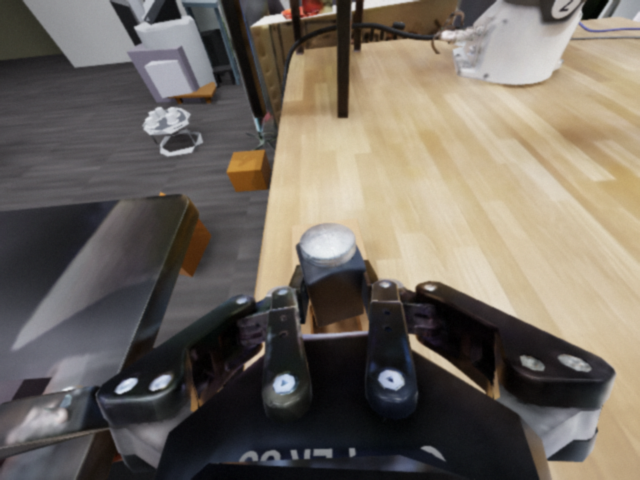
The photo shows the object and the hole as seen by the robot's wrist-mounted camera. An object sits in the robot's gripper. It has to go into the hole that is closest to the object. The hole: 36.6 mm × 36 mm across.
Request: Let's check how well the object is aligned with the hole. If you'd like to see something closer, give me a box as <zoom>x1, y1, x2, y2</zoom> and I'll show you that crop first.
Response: <zoom>250, 210, 480, 440</zoom>
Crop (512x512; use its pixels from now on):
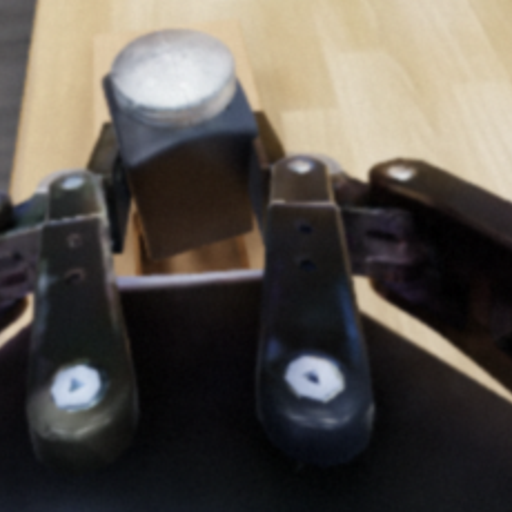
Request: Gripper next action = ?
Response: Tilt the object's top 9° toward the camera, pivoting on its lower end. Roll it 11° clockwise, as seen from its top. Shift the object 17.9 mm toward the camera. Then slide it straight in.
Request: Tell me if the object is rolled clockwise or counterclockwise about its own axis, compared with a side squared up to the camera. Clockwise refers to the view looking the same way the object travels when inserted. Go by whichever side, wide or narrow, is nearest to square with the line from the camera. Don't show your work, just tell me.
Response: Counterclockwise
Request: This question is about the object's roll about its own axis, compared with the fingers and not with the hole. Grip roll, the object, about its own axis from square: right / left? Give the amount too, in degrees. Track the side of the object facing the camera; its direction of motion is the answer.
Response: Right, 15°
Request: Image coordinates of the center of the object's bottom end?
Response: (187, 201)
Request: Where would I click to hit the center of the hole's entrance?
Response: (190, 258)
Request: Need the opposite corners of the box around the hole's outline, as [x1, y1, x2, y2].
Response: [131, 198, 258, 325]
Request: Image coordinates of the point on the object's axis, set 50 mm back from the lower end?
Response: (178, 104)
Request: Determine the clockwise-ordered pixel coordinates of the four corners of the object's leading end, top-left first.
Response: (125, 174), (218, 147), (256, 231), (150, 265)
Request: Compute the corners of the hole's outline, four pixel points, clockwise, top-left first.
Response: (131, 211), (236, 198), (258, 311), (139, 325)
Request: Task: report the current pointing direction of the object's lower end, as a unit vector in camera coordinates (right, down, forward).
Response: [0.09, 0.71, 0.70]
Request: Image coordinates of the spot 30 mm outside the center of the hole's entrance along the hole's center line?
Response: (188, 226)
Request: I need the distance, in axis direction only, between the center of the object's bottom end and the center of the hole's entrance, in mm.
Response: 3.5 mm
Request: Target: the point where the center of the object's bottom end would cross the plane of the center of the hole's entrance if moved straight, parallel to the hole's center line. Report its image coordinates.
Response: (187, 205)
